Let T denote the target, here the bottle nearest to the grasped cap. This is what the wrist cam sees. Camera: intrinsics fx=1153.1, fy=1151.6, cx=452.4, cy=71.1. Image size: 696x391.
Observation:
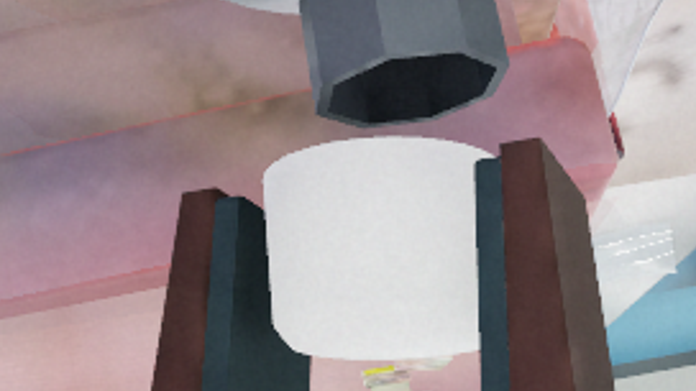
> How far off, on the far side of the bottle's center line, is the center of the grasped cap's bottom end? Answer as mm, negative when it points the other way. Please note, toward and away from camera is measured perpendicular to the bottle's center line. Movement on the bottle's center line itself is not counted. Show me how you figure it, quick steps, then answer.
Leading end at (384, 178), bottle at (411, 90)
Gap along the axis ≈ 8.5 mm
Pushed straight on, it lands at (372, 111)
Its miss has a component of 13.3 px further from the camera
Scale that way ≈ 3.07 px/mm
Offset = 13.3 / 3.07 = 4.3 mm
Final answer: 4.3
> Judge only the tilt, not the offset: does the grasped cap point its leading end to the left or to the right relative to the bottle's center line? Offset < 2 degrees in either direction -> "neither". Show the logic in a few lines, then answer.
Leading end at (384, 178)
10 mm back along its center line: (387, 262)
If it were straight, that would be at (399, 260)
The difference has a component of 11.8 px to the left
At about 8.82 px/mm, that's 11.8 / 8.82 = 1.3 mm
Its rear end leans asin(1.3 / 10) = 7° that way, so its leading end points to the right
Final answer: right
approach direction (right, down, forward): [-0.19, -0.91, 0.38]
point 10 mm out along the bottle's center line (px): (426, 171)
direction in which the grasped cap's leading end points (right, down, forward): [-0.05, -0.92, 0.39]
